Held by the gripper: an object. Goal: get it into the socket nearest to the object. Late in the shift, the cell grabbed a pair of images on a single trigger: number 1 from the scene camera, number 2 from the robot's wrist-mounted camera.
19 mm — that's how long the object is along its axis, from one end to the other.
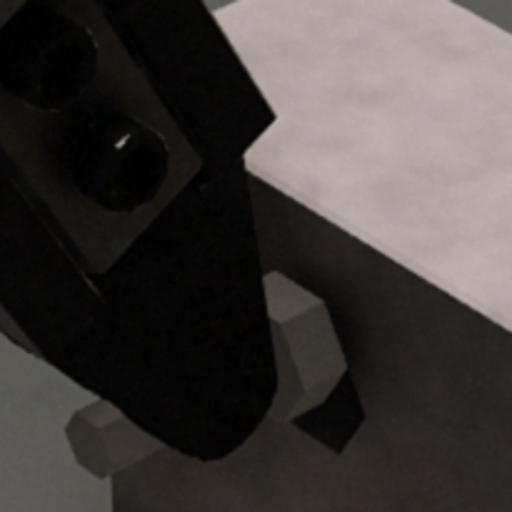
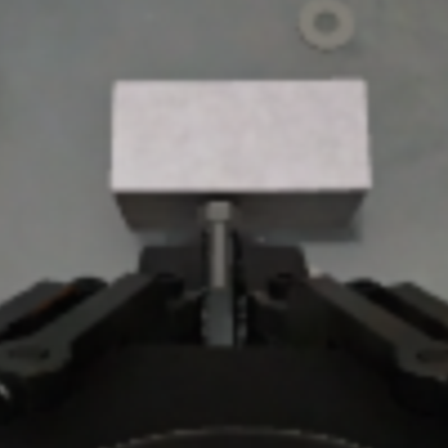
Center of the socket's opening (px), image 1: [313, 383]
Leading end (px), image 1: [299, 336]
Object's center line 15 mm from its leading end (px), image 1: [133, 422]
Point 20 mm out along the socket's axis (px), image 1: [94, 499]
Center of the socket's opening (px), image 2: [219, 206]
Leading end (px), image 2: [219, 207]
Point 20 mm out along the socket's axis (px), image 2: [219, 289]
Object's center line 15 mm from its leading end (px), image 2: [218, 270]
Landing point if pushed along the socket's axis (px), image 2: [219, 202]
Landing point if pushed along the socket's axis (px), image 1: [312, 329]
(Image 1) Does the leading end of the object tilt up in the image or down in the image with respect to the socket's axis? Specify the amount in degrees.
0°
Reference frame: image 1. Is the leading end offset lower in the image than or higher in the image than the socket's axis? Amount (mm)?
Higher, 3.3 mm
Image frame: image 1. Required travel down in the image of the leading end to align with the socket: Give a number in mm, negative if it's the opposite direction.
3.3
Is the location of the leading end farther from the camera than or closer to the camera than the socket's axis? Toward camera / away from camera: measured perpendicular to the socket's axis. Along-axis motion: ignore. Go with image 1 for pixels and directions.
Closer
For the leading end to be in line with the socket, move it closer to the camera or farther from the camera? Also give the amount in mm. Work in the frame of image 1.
Farther, 3.2 mm
